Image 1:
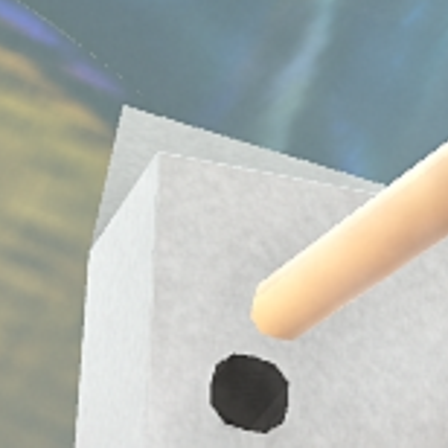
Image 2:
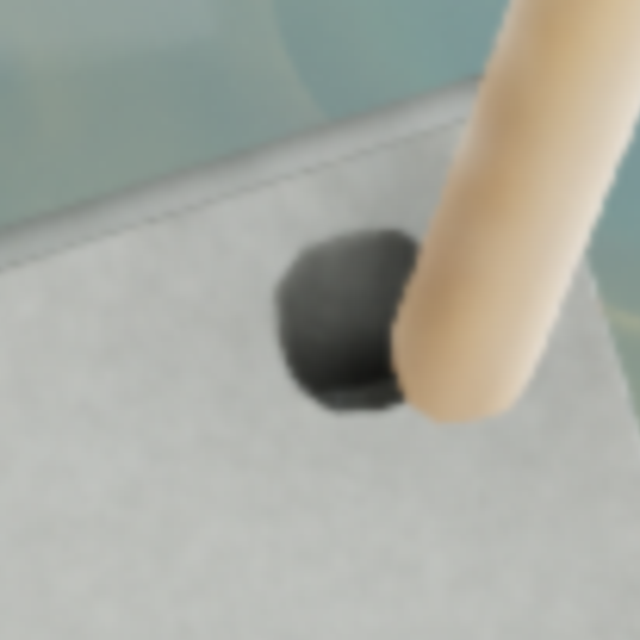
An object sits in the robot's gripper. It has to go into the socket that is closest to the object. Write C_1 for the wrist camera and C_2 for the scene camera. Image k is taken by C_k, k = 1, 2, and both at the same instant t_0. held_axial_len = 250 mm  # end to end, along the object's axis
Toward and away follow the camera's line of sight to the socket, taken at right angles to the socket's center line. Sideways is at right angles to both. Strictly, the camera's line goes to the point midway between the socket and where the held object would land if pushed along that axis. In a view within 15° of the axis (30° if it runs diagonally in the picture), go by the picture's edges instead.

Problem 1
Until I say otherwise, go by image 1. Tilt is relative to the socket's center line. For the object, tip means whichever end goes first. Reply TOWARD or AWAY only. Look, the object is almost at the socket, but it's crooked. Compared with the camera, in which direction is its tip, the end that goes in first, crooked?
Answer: AWAY

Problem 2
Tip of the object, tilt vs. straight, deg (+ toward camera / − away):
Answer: -15.9°
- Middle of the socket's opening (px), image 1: (250, 393)
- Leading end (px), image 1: (281, 309)
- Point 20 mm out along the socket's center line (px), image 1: (317, 312)
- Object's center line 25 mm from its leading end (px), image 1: (352, 258)
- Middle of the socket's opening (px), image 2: (366, 321)
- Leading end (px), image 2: (459, 359)
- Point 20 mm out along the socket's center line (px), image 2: (403, 350)
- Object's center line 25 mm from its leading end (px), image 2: (501, 249)
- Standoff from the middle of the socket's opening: 16.5 mm
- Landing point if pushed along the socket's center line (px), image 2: (427, 335)
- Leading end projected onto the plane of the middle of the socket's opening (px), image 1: (226, 376)
